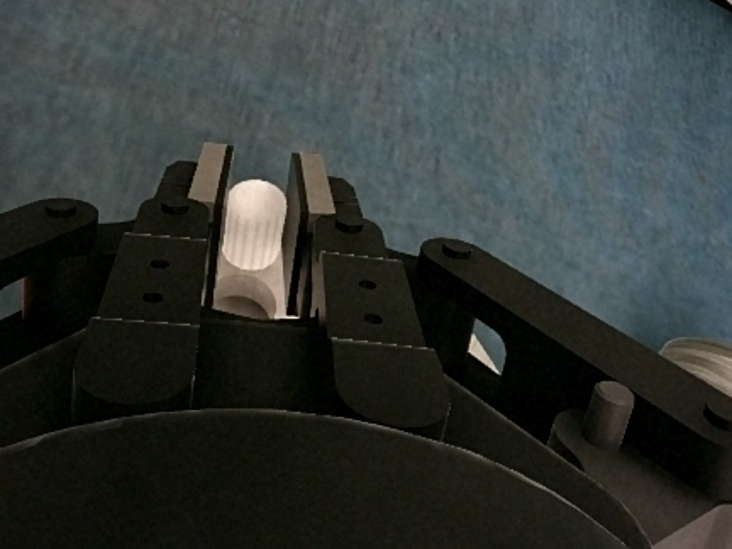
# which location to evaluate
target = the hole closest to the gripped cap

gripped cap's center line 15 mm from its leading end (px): (256, 208)
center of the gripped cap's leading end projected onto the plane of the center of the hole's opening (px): (242, 292)
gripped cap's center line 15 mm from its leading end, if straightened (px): (256, 214)
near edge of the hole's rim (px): (234, 337)
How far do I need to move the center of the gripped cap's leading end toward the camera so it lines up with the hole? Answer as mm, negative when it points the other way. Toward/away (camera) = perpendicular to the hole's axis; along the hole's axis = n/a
3.8
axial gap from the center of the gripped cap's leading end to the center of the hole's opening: 19.0 mm
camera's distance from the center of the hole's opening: 20.3 cm
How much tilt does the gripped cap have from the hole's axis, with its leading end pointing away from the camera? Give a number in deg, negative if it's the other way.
-7
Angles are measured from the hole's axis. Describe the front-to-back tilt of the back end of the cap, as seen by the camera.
Leaning away from the camera
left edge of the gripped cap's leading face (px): (221, 246)
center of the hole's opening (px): (240, 304)
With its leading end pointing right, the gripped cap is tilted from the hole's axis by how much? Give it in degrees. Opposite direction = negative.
1
